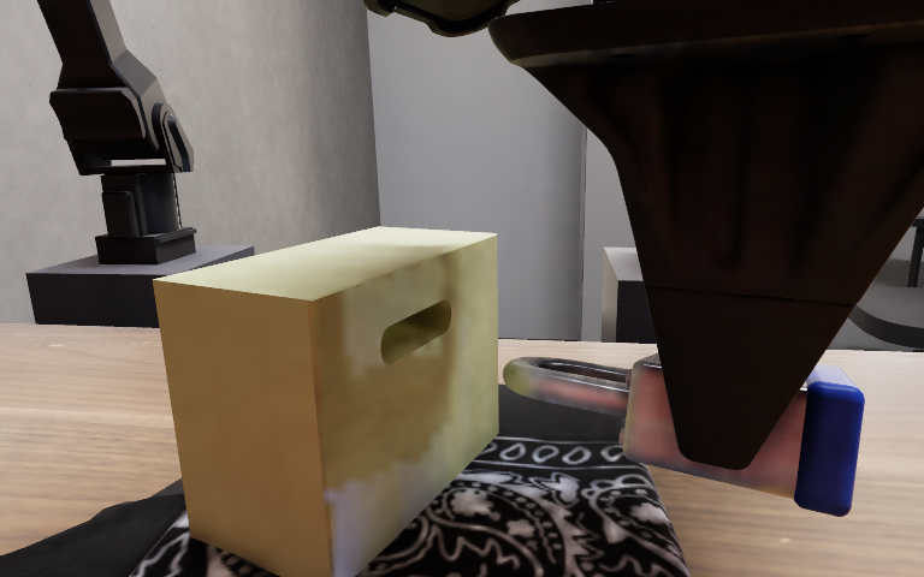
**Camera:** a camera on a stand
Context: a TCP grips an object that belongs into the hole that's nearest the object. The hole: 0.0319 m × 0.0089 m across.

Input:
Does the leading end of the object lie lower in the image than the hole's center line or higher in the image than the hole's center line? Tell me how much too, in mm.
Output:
Lower, 6.1 mm

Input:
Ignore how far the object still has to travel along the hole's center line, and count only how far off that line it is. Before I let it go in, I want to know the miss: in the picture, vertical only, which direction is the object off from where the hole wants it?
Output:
Down

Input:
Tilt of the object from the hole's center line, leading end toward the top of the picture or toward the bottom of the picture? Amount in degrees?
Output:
Up, 1°

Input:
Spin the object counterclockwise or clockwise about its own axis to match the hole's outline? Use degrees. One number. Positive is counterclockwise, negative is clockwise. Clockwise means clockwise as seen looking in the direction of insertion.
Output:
14

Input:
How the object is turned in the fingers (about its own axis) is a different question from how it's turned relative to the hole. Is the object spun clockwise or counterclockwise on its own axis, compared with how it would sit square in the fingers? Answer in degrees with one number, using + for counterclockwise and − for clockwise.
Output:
-12

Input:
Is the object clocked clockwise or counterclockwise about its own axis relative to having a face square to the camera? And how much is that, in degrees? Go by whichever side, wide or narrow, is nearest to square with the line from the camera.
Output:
Counterclockwise, 9°

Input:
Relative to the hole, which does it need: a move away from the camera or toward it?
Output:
toward

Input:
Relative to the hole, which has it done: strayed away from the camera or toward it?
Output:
away

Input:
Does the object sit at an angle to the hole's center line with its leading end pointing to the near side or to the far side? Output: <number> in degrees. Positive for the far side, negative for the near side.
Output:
0
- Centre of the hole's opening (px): x=419, y=329
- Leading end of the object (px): x=507, y=369
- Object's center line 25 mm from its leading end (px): x=609, y=388
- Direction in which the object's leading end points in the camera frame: [-0.88, -0.11, 0.47]
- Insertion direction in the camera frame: [-0.88, -0.09, 0.46]
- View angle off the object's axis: 68°
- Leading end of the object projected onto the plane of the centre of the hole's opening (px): x=441, y=358
